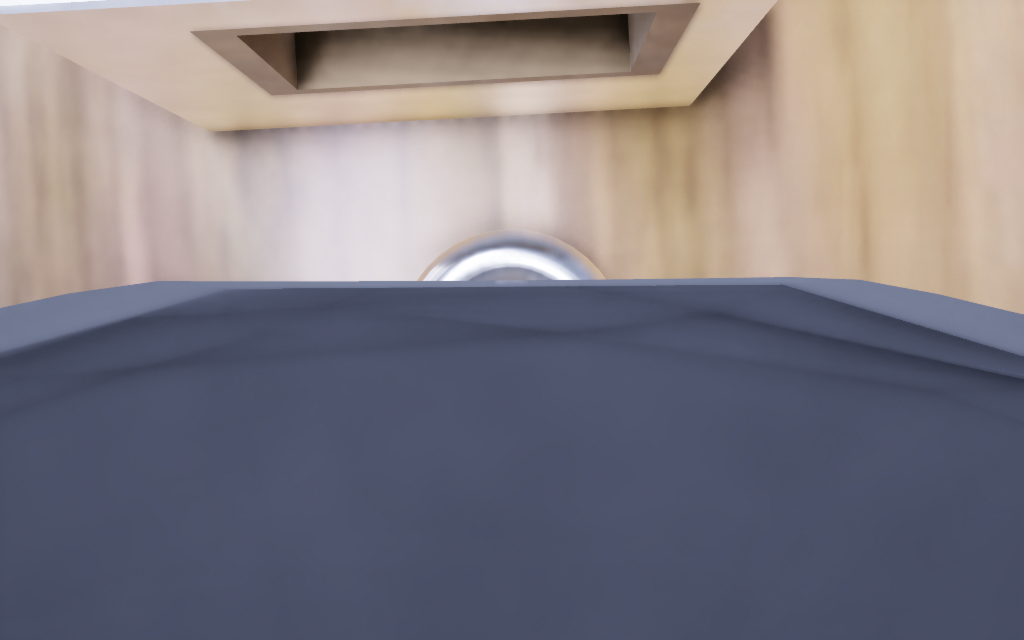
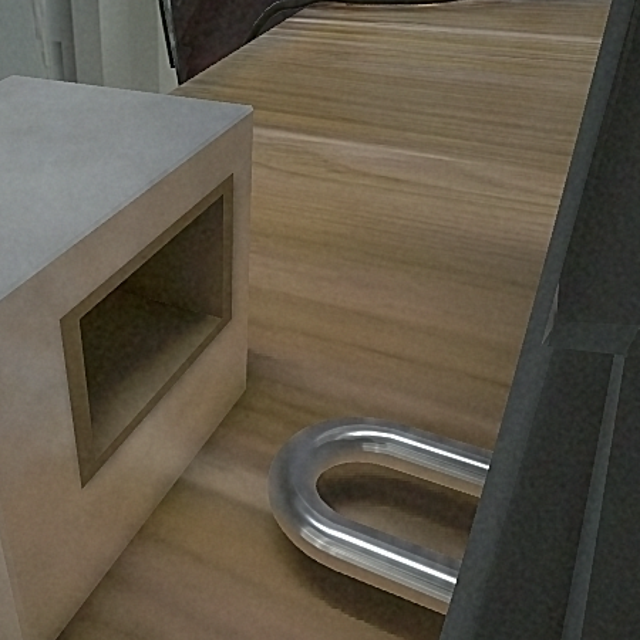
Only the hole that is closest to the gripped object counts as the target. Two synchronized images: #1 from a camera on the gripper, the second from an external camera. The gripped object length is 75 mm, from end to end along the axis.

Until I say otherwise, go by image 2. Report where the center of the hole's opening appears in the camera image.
(163, 319)
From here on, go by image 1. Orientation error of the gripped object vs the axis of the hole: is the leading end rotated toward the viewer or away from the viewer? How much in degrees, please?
0 degrees
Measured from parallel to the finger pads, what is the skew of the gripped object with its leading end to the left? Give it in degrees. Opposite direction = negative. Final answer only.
0
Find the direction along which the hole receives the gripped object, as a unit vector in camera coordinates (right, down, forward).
[-0.05, -1.00, -0.02]
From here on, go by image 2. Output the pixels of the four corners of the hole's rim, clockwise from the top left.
(79, 319), (223, 193), (222, 319), (95, 461)
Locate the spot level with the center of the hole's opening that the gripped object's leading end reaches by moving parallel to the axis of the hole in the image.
(179, 424)
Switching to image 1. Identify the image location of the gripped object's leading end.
(505, 229)
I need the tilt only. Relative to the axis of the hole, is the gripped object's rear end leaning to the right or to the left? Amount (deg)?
0 degrees
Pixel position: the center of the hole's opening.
(455, 55)
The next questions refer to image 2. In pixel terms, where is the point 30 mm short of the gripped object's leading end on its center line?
(455, 521)
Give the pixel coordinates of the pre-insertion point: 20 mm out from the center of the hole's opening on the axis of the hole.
(277, 352)
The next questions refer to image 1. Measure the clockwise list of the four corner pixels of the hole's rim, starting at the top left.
(236, 35), (657, 12), (630, 71), (297, 89)
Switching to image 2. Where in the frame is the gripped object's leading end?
(274, 458)
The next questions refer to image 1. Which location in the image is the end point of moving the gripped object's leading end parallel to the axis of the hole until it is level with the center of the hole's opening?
(498, 99)
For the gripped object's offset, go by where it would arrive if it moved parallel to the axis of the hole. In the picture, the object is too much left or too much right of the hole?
Too much right
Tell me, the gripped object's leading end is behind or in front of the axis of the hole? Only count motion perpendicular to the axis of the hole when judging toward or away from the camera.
behind
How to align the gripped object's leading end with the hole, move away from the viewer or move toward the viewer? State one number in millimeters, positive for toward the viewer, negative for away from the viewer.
26.1
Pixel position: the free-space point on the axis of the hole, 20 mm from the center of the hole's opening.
(464, 224)
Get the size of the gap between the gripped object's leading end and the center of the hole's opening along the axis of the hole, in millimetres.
18.9 mm
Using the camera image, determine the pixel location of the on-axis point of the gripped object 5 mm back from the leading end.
(507, 263)
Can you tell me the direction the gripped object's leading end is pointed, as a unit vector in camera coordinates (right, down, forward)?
[-0.05, -1.00, -0.01]
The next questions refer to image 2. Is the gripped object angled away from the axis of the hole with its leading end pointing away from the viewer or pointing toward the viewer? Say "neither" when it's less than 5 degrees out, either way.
neither
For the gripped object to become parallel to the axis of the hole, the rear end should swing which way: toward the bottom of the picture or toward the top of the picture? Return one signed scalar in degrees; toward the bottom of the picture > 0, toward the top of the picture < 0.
1
